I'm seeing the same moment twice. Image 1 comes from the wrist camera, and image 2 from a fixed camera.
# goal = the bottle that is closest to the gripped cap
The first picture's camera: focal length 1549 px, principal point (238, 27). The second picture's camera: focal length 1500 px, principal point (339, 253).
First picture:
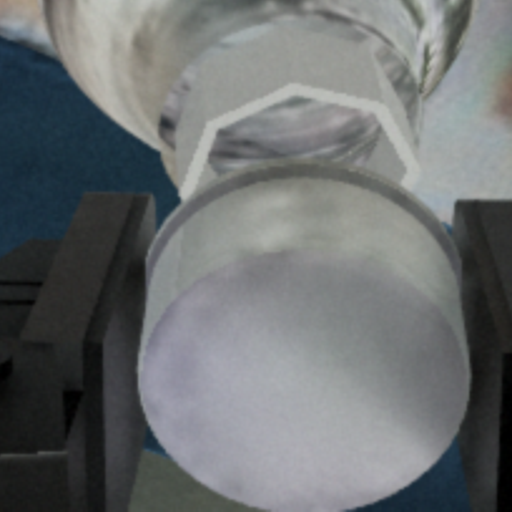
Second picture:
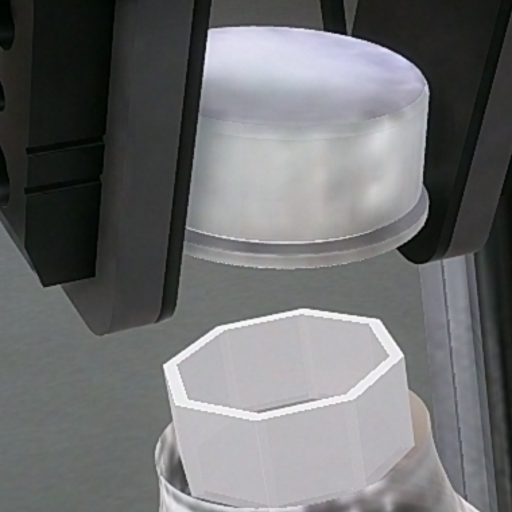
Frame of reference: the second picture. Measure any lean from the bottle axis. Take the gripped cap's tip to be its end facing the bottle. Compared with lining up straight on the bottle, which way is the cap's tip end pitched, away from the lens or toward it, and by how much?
Away from the lens, 5°
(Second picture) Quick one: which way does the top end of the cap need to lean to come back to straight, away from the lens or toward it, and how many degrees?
Away from the lens, 5°
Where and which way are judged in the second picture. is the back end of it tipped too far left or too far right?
right
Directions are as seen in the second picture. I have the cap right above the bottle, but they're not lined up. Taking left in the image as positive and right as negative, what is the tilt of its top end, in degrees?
-10°
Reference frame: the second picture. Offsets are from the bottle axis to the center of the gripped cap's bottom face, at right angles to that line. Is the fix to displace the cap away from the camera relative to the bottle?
No
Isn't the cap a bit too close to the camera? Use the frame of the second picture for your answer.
No
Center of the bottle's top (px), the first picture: (300, 182)
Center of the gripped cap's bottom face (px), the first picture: (303, 297)
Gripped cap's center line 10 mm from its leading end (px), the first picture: (302, 361)
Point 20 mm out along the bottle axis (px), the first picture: (325, 315)
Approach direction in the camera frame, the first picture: [-0.08, -0.55, 0.83]
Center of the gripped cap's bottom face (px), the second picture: (272, 200)
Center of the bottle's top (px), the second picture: (281, 359)
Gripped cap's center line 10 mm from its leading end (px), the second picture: (276, 107)
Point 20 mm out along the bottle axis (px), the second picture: (253, 181)
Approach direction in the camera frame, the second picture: [0.13, 0.92, 0.37]
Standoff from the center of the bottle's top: 17.4 mm
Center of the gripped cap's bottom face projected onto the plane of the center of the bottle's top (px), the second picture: (296, 354)
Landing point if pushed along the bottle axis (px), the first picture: (283, 182)
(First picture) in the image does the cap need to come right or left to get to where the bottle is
right
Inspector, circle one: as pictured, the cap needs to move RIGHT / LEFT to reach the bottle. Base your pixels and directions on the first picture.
Right
